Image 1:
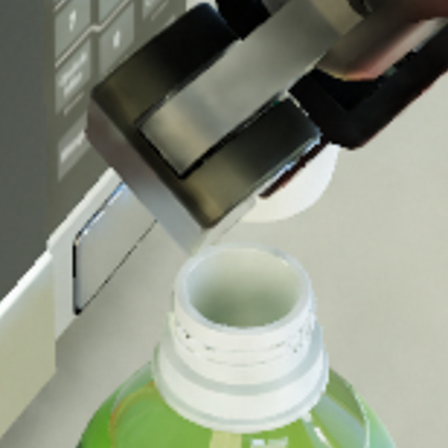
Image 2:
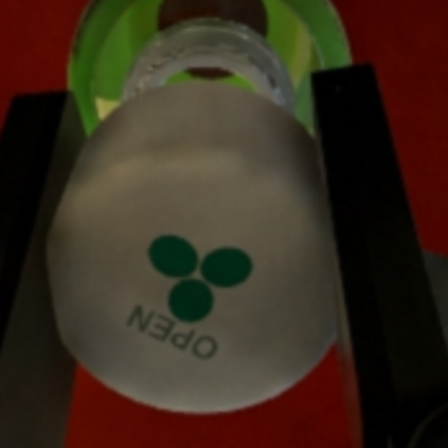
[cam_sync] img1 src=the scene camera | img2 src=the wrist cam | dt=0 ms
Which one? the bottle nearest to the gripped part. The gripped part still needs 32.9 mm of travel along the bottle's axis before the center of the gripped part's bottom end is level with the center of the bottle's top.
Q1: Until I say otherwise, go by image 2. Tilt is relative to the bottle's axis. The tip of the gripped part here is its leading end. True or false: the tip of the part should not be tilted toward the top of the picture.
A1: True
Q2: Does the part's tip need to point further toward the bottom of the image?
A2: Yes
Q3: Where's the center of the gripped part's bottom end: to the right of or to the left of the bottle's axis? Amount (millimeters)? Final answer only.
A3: 0 mm
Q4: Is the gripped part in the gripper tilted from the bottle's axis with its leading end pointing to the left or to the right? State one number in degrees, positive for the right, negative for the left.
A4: 2
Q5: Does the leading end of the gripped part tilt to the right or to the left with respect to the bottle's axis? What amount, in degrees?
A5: Right, 2°
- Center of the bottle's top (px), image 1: [242, 287]
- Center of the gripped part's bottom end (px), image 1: [247, 155]
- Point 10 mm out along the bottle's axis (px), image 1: [243, 248]
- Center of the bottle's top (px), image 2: [206, 130]
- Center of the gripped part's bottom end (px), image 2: [202, 195]
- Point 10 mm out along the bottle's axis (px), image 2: [205, 146]
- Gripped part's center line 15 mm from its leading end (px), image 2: [194, 277]
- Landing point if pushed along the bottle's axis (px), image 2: [205, 132]
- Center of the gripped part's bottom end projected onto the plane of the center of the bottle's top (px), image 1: [243, 288]
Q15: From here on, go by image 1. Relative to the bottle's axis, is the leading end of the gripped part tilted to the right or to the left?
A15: Left
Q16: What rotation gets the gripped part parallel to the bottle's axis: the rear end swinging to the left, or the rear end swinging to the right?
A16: Left
